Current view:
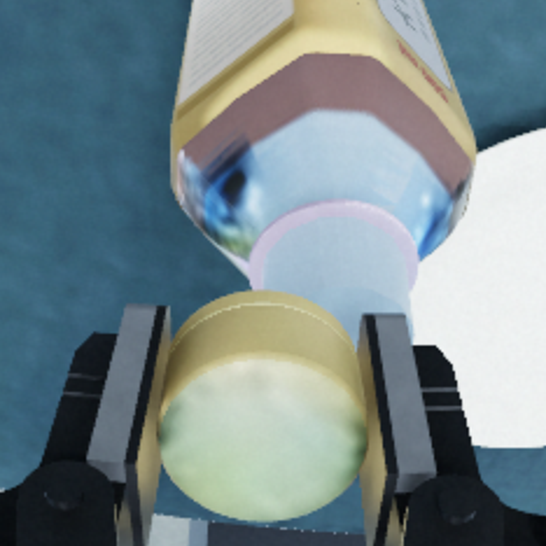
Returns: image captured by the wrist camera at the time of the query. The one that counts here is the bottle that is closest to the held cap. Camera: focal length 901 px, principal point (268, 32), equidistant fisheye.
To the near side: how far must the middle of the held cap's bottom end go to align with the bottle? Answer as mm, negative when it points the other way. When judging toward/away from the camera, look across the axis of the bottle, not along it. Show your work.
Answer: Leading end at (262, 373), bottle at (340, 341)
Gap along the axis ≈ 13.2 mm
Pushed straight on, it lands at (263, 320)
Its miss has a component of 23.5 px to the near side
Scale that way ≈ 3.93 px/mm
Offset = 23.5 / 3.93 = 6.0 mm
=> -6.0
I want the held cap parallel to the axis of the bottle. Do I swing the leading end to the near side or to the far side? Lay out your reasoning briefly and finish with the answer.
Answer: If it were straight, the held cap would be seen about 47° from end-on
It's seen about 32° from end-on
Its back end leans 47 - 32 = 15° to the near side, so its leading end points to the far side
=> near side
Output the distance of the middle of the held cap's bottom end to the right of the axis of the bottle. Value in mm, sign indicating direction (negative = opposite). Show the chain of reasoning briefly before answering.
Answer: Leading end at (262, 373), bottle at (340, 341)
Gap along the axis ≈ 13.2 mm
Pushed straight on, it lands at (263, 320)
Its miss has a component of 76.5 px left
Scale that way ≈ 5.57 px/mm
Offset = 76.5 / 5.57 = 13.7 mm
=> -13.7
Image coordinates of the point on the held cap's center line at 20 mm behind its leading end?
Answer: (261, 442)
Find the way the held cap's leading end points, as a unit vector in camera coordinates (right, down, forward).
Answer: [0.00, -0.17, 0.99]
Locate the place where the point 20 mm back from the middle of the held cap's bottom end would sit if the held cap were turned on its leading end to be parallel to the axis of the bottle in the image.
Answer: (260, 467)
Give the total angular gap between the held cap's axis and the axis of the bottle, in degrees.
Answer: 15 degrees
